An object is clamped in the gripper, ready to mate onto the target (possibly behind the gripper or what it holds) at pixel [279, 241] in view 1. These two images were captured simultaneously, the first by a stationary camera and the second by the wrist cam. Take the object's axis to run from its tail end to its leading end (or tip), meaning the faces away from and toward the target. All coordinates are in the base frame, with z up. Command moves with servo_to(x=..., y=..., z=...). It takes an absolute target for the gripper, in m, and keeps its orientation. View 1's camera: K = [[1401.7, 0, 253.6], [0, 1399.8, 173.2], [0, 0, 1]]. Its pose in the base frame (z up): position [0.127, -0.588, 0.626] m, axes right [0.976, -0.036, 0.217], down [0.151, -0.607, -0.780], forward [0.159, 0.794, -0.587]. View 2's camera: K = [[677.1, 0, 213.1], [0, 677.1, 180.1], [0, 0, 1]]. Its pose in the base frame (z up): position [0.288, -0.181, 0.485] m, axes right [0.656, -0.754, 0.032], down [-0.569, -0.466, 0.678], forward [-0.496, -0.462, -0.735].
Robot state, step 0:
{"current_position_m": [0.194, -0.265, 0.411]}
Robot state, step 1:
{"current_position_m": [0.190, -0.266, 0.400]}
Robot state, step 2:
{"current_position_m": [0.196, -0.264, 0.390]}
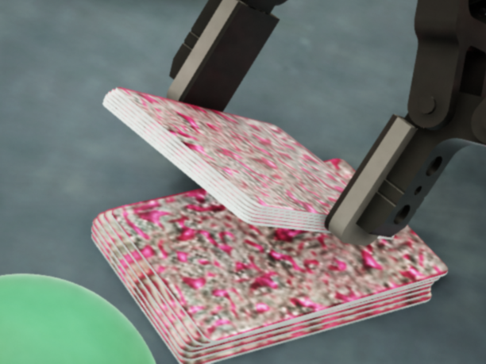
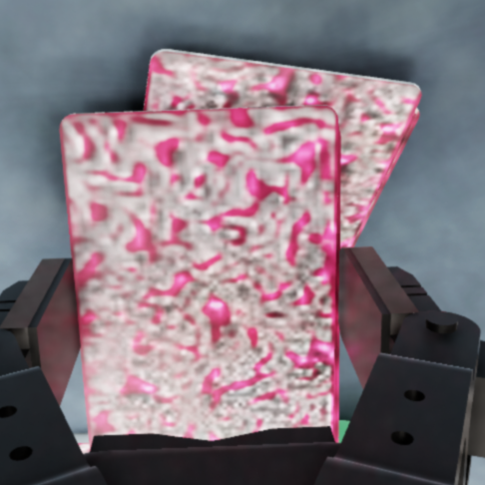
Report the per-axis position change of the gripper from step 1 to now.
[0.006, 0.002, -0.010]
